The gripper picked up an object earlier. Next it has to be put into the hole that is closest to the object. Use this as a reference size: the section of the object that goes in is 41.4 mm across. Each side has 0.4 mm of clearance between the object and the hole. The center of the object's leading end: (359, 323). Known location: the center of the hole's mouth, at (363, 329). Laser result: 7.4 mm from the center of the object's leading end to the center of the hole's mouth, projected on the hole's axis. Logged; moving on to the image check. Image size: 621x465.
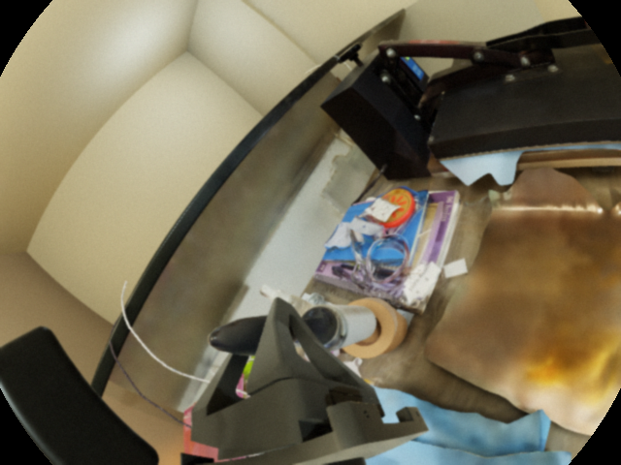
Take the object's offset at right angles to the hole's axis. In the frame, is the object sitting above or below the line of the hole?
Above
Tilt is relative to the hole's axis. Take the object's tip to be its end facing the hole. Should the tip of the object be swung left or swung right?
It should be swung left.
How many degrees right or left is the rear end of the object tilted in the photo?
3.8° left.
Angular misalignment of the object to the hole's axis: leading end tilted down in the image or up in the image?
down
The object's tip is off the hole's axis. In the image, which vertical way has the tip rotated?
Down
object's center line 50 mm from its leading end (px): (344, 325)
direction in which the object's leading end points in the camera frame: [0.48, 0.29, 0.83]
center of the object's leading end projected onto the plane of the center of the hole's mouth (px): (360, 322)
